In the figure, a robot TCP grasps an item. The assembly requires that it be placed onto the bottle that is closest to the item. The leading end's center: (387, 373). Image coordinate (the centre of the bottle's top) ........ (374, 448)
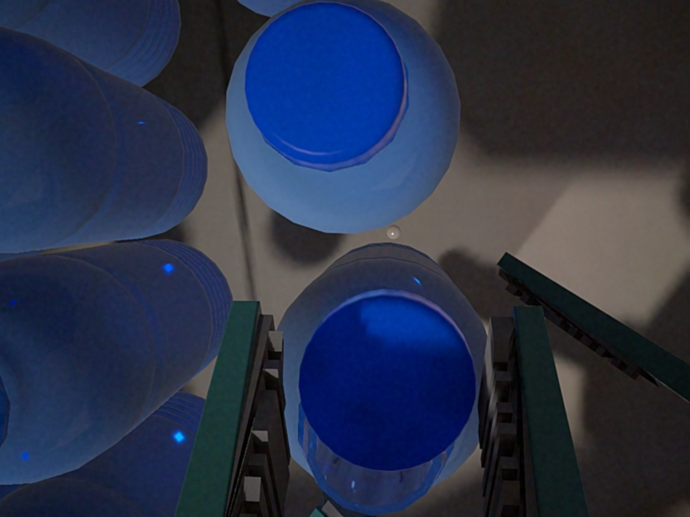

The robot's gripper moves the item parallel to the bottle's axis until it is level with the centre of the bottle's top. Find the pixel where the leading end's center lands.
(387, 370)
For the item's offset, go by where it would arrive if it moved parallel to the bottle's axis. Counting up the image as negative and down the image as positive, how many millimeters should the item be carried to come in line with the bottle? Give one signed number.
+14.1 mm
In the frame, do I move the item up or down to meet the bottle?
down
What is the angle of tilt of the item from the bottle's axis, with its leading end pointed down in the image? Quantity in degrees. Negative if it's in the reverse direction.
4
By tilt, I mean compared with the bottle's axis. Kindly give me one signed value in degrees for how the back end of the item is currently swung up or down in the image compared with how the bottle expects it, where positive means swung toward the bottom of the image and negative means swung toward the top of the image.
-4°
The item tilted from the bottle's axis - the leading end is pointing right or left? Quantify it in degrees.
0°
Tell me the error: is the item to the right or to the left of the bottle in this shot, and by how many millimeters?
To the right, 2.3 millimeters
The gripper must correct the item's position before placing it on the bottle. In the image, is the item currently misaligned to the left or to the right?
To the right
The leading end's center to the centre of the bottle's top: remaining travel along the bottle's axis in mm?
2.8 mm
